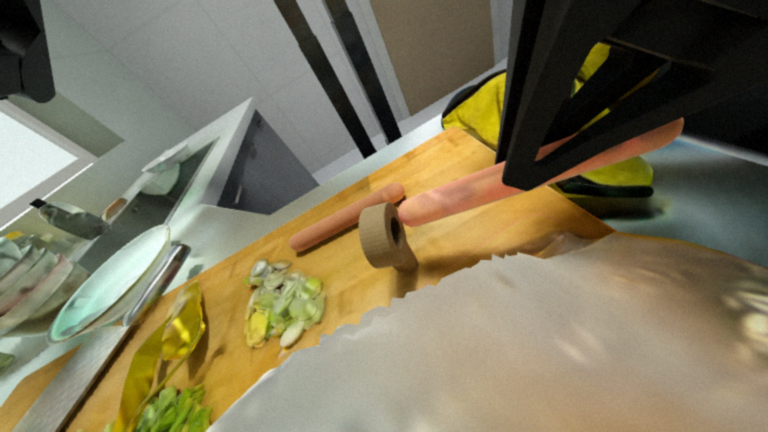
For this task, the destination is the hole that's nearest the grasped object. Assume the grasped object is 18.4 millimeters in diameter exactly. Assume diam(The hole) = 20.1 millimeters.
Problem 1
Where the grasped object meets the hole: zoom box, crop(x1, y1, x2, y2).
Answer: crop(390, 140, 530, 280)
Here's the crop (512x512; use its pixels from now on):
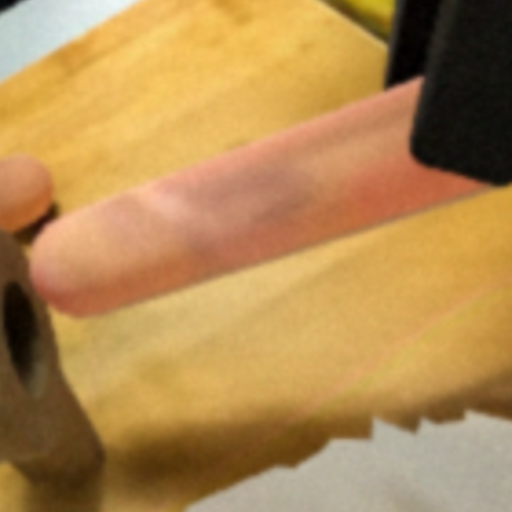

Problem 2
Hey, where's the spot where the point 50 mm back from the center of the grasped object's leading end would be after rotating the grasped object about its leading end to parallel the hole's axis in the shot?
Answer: (333, 208)

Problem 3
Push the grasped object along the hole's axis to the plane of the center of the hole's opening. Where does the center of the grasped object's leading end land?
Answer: (25, 284)

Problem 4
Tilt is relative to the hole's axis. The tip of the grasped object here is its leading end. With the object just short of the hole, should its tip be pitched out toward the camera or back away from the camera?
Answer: Out toward the camera

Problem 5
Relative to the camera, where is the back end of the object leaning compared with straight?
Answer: Toward the camera

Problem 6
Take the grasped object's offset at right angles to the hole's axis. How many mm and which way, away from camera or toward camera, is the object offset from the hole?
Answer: 7 mm away from the camera.

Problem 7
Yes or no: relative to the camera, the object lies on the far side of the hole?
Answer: Yes

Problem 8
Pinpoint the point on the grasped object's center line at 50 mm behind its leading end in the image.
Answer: (324, 179)

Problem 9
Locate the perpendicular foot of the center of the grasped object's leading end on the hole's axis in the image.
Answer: (35, 336)

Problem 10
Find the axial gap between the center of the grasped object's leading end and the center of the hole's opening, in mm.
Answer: 2 mm

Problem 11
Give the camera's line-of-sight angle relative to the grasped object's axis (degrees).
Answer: 69°

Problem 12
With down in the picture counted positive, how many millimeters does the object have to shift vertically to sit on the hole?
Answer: 9 mm

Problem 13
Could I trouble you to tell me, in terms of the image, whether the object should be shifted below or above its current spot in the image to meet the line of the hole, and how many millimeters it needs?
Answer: Below, 9 mm

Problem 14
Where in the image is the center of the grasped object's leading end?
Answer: (34, 281)

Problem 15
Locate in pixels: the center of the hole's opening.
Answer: (25, 338)

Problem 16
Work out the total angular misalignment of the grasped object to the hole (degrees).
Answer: 8°
